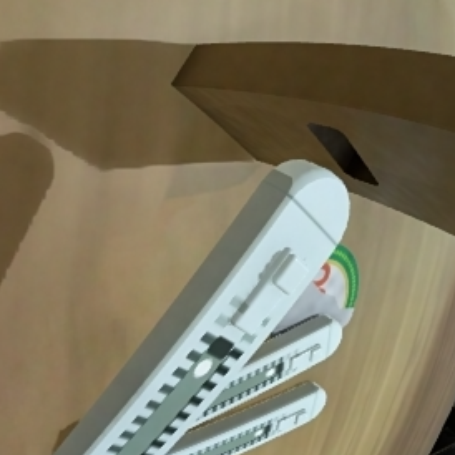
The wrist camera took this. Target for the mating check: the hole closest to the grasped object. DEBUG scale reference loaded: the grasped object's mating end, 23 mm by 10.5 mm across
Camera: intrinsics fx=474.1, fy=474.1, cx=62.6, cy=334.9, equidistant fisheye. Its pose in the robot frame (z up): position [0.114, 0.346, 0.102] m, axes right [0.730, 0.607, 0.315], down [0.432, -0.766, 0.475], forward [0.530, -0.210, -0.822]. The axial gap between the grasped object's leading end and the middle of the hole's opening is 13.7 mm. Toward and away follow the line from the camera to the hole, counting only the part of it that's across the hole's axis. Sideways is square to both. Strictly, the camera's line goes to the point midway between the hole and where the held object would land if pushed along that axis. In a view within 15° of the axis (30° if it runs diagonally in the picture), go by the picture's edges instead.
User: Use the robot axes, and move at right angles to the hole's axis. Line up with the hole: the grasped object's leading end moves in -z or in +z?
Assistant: -z
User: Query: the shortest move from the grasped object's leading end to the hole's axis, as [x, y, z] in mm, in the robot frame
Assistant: [16.3, 2.1, -13.5]
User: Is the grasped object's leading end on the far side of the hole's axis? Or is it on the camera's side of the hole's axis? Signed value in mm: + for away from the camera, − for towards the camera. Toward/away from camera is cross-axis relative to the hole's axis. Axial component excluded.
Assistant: -21
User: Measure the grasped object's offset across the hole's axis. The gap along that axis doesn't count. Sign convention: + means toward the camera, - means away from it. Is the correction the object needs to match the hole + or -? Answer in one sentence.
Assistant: The correction is -.
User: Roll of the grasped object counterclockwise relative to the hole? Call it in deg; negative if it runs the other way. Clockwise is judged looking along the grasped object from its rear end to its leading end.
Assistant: +1
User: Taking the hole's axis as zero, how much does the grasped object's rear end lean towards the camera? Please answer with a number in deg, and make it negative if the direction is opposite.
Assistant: -4
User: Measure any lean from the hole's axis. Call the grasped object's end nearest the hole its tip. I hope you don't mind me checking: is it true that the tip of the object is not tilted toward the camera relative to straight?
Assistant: No
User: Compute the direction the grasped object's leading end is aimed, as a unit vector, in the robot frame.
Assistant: [-0.13, 0.99, 0.10]
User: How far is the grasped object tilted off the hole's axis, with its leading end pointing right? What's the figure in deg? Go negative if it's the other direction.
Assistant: +4
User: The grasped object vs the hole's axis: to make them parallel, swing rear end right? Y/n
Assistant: Yes
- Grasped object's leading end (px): [329, 173]
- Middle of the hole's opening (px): [344, 154]
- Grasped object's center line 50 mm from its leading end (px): [194, 351]
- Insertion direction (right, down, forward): [0.51, -0.82, -0.28]
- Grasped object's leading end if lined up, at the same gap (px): [320, 196]
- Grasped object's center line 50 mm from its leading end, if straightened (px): [206, 364]
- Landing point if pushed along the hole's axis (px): [356, 124]
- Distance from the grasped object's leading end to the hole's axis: 21 mm
